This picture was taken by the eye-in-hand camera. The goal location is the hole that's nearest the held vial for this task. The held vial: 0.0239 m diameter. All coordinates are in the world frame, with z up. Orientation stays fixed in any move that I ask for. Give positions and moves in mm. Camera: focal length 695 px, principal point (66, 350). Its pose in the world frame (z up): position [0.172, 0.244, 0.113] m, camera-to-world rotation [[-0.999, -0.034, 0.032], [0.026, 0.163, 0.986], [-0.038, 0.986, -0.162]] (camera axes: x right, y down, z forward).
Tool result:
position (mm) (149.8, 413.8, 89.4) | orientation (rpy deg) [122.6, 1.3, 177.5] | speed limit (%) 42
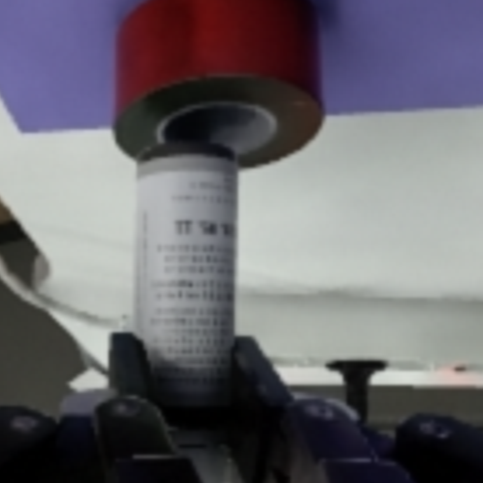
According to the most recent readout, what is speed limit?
42%
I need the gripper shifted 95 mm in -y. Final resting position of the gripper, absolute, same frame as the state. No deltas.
(149.8, 318.8, 89.4)
